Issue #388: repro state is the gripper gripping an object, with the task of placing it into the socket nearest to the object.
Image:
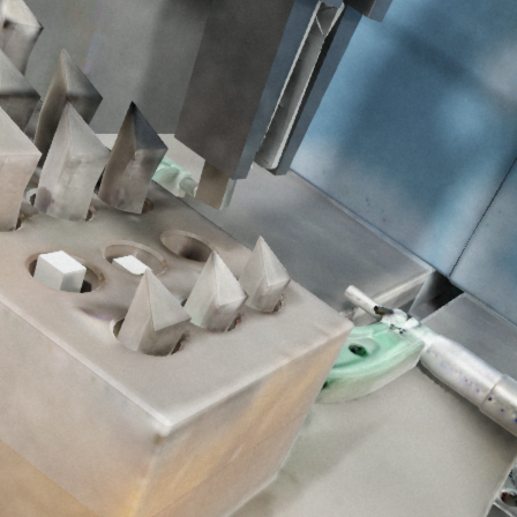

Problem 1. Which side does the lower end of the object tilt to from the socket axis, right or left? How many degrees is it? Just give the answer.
right, 3°

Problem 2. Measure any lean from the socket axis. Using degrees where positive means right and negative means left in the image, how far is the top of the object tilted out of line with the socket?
-3°

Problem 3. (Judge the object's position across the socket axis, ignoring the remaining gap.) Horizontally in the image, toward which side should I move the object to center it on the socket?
The left.

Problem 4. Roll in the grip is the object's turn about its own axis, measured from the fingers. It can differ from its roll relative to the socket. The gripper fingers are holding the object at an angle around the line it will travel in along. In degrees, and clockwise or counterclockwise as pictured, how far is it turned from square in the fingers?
14 degrees, counterclockwise

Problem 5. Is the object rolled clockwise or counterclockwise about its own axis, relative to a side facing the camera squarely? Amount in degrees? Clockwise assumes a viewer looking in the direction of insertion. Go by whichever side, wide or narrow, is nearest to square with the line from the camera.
clockwise, 21°
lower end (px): (213, 202)
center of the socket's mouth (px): (190, 245)
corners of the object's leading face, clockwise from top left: (194, 198), (207, 193), (231, 205), (219, 210)
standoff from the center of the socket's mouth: 12.0 mm
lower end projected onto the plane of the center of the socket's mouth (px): (197, 245)
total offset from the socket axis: 1.9 mm
